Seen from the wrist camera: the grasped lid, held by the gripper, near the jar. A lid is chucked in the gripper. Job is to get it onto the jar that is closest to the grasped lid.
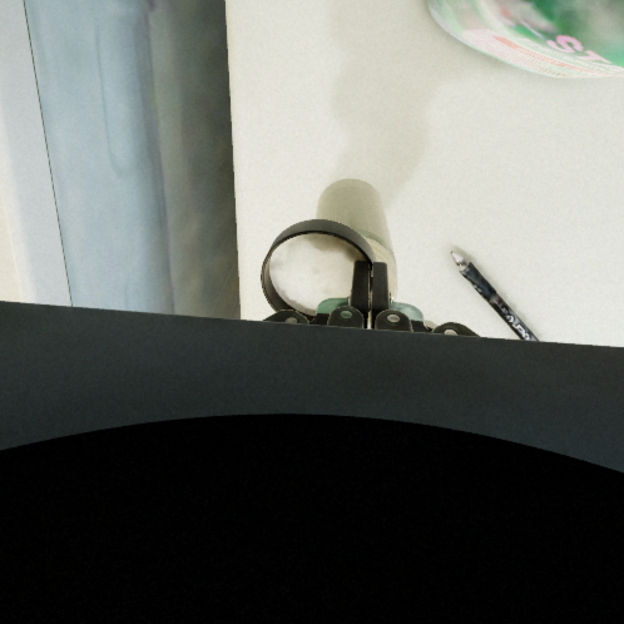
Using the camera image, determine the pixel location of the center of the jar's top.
(352, 290)

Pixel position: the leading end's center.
(322, 268)

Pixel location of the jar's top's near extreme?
(353, 250)

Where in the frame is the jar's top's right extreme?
(398, 291)

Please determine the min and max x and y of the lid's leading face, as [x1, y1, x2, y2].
[267, 218, 378, 315]

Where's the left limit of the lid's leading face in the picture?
(267, 265)

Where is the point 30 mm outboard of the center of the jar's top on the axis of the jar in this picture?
(354, 329)

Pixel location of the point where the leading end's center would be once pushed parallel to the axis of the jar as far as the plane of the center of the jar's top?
(322, 260)

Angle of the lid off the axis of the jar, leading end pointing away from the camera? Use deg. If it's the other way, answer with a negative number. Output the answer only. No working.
0

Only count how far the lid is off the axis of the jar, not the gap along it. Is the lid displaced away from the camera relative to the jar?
No

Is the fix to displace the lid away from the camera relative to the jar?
Yes

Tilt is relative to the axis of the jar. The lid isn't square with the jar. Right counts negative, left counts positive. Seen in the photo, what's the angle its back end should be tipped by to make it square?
-5°

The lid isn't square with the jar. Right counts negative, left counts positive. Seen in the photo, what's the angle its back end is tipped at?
5°

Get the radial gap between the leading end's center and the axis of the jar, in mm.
22
